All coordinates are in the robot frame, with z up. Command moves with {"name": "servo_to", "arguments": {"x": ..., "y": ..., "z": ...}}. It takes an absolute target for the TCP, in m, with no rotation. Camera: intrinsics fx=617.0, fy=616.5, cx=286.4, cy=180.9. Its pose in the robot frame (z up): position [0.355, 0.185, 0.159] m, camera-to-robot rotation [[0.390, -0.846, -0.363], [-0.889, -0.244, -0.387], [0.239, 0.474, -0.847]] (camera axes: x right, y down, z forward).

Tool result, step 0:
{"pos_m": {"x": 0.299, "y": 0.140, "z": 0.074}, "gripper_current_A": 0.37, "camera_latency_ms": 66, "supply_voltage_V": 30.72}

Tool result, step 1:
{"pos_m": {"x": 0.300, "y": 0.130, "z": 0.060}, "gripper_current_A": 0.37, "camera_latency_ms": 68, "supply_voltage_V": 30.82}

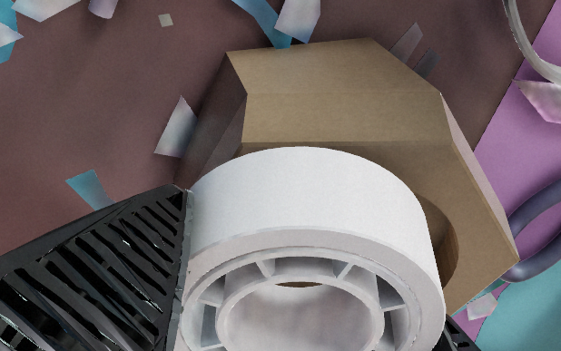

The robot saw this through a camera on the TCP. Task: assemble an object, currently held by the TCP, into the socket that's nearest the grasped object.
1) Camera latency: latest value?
68 ms
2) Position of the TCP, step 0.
{"x": 0.299, "y": 0.140, "z": 0.074}
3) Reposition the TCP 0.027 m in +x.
{"name": "servo_to", "arguments": {"x": 0.327, "y": 0.130, "z": 0.060}}
